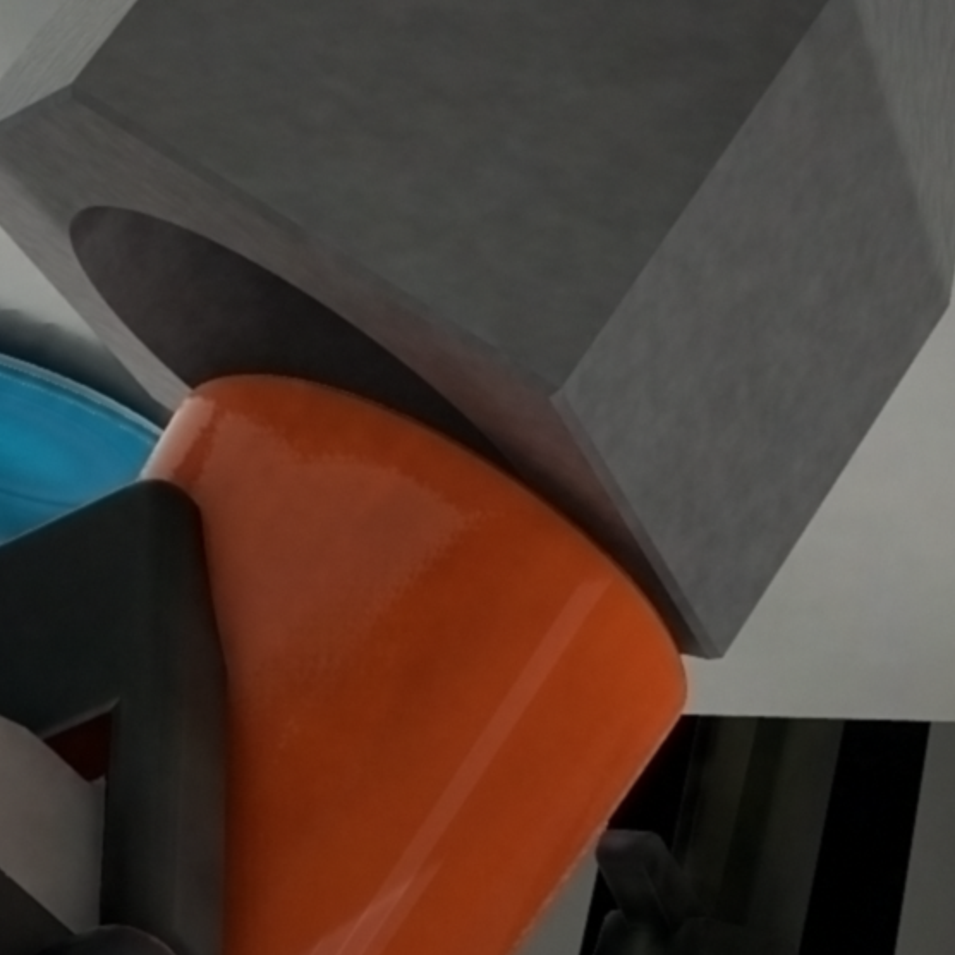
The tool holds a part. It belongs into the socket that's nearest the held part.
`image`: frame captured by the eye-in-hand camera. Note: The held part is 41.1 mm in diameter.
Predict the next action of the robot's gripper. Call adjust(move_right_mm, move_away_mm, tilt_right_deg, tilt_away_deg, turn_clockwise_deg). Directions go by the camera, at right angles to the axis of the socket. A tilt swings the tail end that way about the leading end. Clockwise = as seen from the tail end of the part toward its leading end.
adjust(-13.4, -2.1, -1, 10, 0)
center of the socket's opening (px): [306, 398]
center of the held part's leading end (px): [420, 564]
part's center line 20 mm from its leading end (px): [272, 796]
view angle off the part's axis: 68°
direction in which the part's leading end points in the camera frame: [0.54, -0.76, 0.37]
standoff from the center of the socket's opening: 4.6 mm
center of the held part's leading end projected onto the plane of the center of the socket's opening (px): [456, 512]
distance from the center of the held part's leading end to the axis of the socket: 13.6 mm
